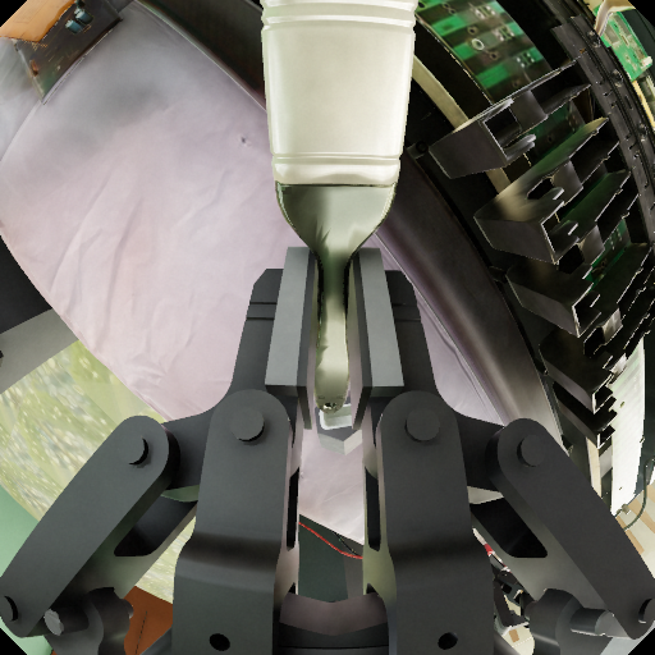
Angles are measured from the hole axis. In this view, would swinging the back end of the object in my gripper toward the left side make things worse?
No

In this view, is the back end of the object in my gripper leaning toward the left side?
No

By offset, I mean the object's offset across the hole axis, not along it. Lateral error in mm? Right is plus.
-4 mm

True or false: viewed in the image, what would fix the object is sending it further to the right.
True

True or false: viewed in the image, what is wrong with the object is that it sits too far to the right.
False

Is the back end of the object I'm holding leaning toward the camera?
Yes.

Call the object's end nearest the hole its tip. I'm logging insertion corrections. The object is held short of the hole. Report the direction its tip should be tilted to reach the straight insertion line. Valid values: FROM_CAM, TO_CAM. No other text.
TO_CAM

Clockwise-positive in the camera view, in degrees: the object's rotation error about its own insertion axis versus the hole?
7°

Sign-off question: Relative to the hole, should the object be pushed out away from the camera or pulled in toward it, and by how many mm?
Out away from the camera, 3 mm

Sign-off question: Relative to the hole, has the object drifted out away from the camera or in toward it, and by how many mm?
In toward the camera, 3 mm

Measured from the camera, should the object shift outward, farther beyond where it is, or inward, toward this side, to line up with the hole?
Outward
